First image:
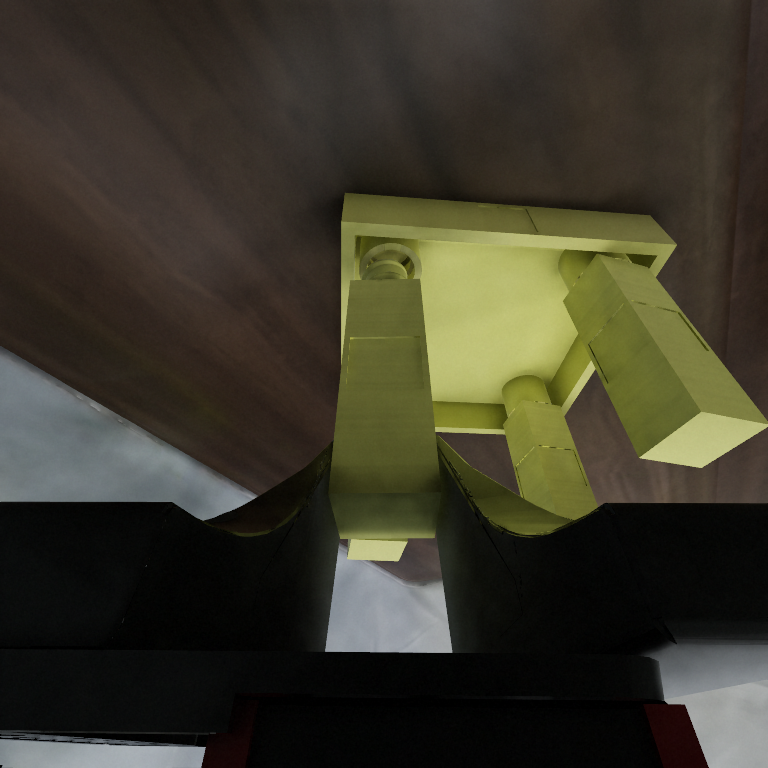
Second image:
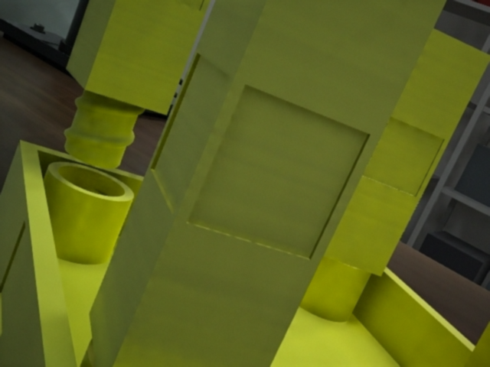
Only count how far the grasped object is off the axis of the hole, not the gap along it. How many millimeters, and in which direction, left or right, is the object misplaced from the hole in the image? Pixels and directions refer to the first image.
2 mm, left

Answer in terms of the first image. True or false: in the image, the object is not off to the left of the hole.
False

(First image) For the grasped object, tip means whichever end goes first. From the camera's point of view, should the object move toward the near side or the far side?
Toward the far side.
